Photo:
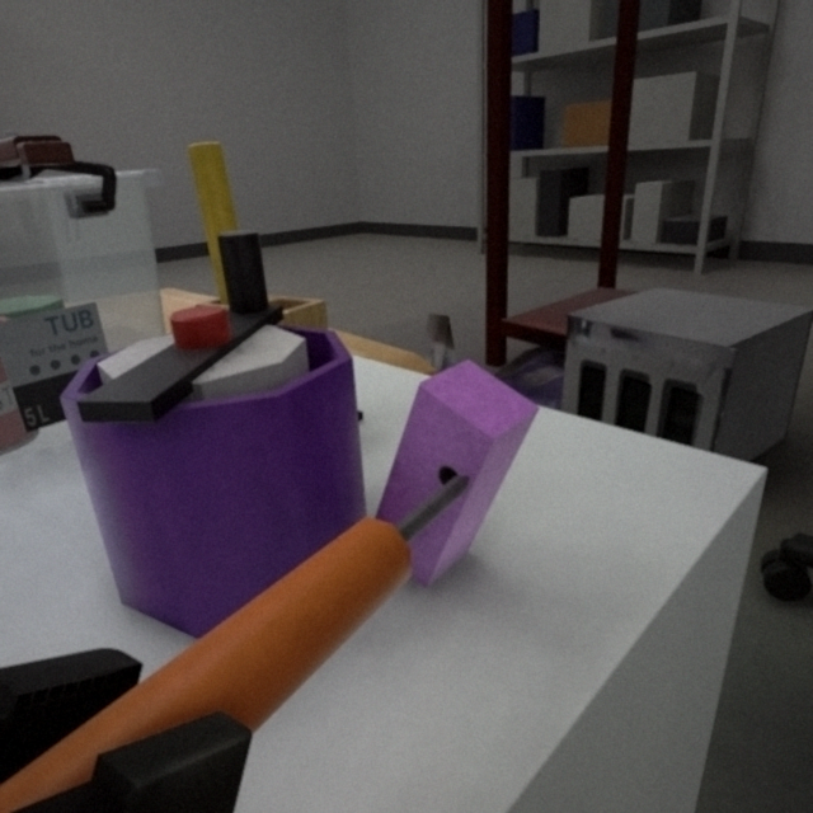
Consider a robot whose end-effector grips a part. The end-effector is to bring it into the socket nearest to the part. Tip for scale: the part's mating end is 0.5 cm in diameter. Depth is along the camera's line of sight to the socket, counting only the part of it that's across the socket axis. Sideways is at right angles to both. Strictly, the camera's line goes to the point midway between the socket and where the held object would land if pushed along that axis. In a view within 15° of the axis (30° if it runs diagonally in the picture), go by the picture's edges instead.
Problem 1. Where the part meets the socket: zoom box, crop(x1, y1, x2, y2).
crop(390, 410, 530, 550)
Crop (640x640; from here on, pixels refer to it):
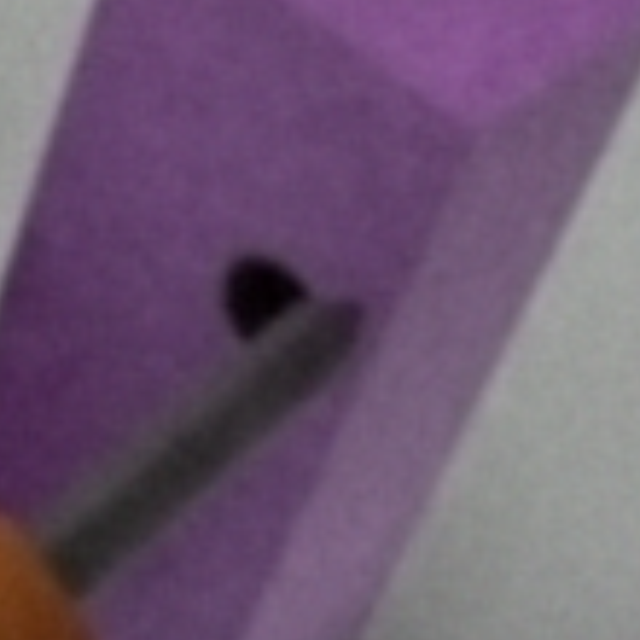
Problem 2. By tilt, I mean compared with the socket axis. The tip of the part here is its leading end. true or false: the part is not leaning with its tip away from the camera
false
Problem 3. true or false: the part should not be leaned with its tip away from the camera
true
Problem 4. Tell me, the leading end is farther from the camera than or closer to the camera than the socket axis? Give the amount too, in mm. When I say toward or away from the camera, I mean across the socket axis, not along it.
closer, 7.9 mm
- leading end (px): (354, 309)
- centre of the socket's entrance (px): (270, 311)
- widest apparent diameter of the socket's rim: 115 px
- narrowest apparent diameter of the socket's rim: 79 px
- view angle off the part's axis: 33 degrees
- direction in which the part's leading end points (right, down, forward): [0.50, -0.26, 0.82]
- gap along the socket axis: 1.6 mm
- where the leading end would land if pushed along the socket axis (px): (368, 298)
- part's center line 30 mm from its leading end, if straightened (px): (40, 534)
